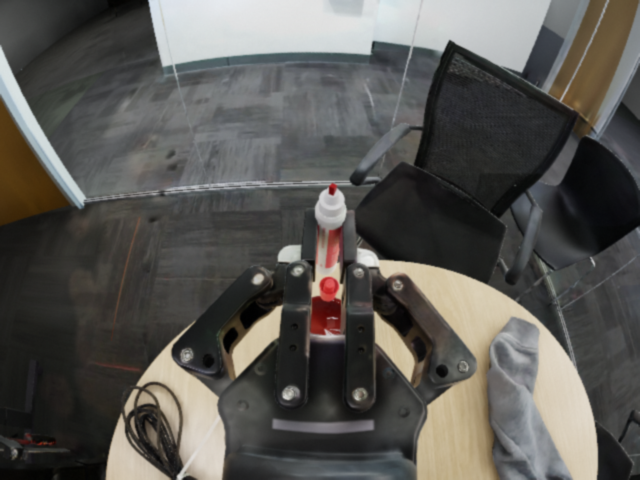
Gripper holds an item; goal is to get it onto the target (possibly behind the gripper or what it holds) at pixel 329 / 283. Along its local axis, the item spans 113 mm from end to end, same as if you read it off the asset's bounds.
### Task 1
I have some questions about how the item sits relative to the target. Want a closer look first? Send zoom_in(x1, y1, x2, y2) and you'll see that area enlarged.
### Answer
zoom_in(270, 200, 370, 300)
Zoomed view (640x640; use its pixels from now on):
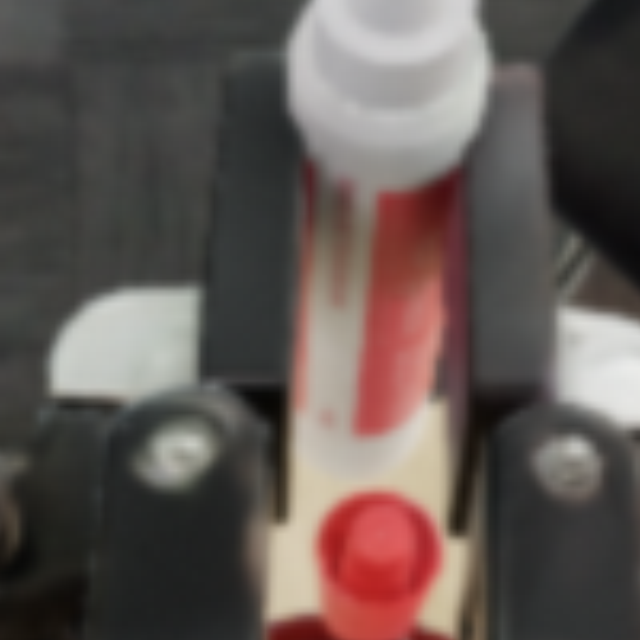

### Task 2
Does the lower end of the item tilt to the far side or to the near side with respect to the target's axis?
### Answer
far side

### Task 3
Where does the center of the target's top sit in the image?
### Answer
[382, 532]

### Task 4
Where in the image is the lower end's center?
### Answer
[352, 413]

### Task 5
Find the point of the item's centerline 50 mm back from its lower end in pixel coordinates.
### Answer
[368, 252]

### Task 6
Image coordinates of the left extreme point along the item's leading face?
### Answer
[281, 404]

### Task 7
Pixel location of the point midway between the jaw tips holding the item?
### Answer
[379, 125]

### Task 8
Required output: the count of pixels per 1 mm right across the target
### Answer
7.0

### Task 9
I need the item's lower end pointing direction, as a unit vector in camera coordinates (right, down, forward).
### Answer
[-0.02, 0.41, 0.91]

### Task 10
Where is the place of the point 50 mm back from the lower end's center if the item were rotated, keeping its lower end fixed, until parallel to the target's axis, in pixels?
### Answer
[377, 184]

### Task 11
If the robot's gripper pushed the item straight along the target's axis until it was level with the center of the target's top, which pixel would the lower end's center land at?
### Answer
[338, 533]
